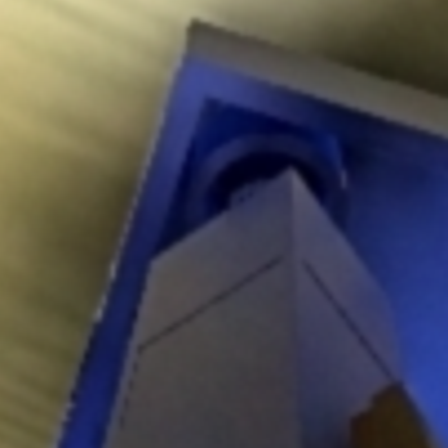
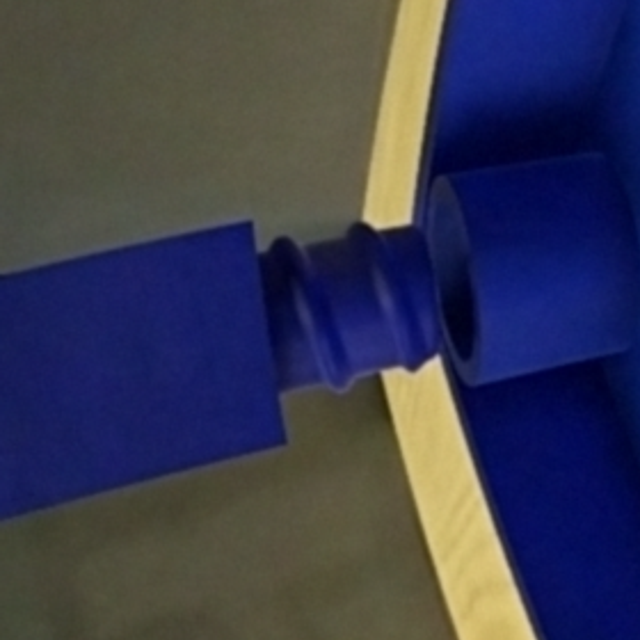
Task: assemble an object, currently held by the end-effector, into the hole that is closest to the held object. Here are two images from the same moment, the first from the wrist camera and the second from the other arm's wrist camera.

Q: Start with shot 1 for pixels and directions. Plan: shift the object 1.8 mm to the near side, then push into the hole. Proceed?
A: No. Swing the object's back end 2° to the far side, pivoting on its leading end. Then make that move, and push it straight in.
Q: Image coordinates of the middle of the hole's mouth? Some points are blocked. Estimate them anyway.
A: (267, 210)
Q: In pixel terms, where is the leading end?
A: (270, 229)
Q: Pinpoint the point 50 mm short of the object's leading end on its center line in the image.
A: (268, 344)
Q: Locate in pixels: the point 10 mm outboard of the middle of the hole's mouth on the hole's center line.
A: (267, 231)
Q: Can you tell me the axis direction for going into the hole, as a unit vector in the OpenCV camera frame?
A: [0.07, -0.21, 0.98]
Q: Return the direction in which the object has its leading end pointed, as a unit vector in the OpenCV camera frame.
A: [0.08, -0.17, 0.98]
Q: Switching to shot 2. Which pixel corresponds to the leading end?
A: (426, 291)
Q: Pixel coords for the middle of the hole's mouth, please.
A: (452, 281)
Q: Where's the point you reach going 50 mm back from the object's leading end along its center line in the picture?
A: (104, 362)
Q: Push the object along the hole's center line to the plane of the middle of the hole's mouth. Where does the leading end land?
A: (455, 285)
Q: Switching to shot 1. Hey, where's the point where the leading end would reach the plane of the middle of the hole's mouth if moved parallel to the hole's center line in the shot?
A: (270, 219)
